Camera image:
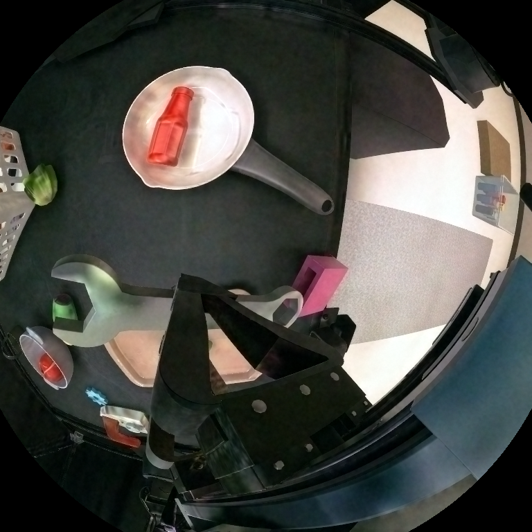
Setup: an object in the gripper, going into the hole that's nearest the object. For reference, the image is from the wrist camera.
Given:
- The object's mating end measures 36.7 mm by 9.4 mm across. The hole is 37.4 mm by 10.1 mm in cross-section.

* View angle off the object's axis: 37°
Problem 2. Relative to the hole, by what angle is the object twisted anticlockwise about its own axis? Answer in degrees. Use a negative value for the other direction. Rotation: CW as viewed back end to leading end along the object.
11
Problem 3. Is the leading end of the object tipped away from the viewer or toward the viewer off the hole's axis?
Away
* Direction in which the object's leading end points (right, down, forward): [0.71, 0.13, 0.69]
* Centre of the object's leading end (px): [296, 309]
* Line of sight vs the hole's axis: 38°
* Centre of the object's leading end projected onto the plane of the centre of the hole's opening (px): [305, 307]
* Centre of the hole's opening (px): [302, 287]
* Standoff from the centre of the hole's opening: 12 mm
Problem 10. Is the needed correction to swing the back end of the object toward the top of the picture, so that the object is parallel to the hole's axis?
No
